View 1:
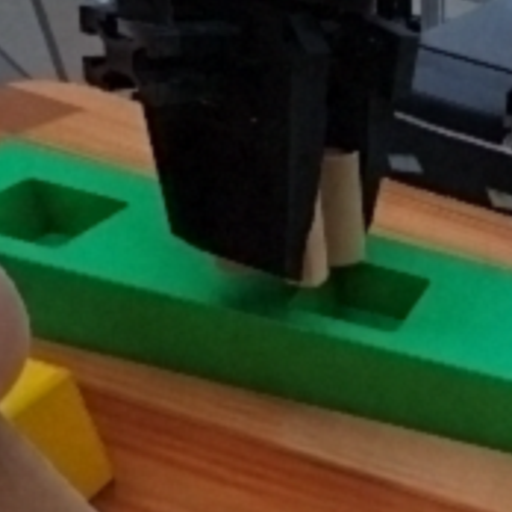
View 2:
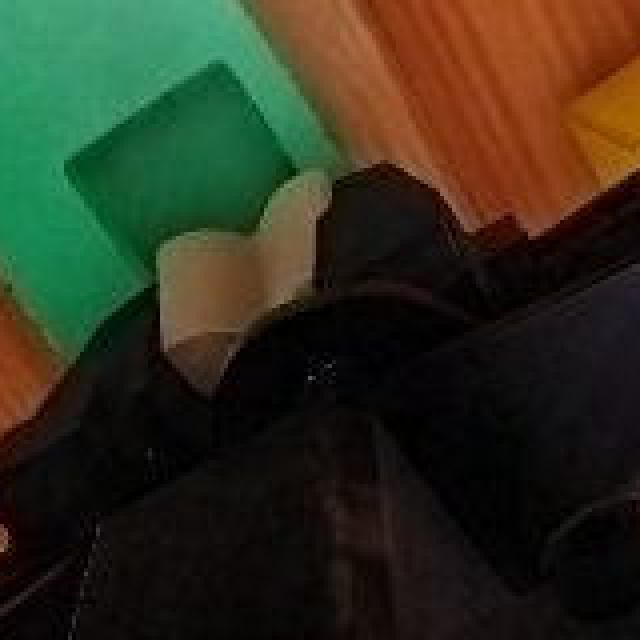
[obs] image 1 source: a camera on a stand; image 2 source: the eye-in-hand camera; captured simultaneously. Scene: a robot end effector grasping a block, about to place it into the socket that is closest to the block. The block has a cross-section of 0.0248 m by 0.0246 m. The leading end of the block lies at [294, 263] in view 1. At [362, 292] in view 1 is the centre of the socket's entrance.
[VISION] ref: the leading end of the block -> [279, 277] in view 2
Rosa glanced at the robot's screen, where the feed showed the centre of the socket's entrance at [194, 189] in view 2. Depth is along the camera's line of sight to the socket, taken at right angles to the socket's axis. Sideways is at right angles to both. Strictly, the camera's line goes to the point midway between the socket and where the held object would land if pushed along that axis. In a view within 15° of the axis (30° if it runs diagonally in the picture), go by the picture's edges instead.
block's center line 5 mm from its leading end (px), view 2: [283, 296]
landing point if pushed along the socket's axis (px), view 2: [272, 266]
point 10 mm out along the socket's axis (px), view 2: [205, 209]
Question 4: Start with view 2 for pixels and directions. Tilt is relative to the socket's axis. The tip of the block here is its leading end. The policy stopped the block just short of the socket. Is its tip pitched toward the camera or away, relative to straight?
Its tip is pitched toward the camera.
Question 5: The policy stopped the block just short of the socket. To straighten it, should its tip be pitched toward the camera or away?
Its tip should be pitched away from the camera.
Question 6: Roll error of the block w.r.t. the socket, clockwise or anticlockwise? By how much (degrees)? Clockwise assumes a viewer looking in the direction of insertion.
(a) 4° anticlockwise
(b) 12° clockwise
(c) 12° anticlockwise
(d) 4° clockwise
d
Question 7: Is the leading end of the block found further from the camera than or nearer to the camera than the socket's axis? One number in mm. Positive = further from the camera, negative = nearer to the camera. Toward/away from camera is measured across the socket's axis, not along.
15
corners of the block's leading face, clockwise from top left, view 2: [151, 247], [319, 162], [402, 303], [242, 383]
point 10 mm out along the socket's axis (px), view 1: [360, 255]
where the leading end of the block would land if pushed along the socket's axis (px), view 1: [296, 281]
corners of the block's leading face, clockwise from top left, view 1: [209, 269], [276, 241], [368, 258], [314, 289]
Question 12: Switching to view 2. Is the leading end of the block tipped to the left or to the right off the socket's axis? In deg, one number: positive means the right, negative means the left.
10
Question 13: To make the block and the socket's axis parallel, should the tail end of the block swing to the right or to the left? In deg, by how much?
10° right
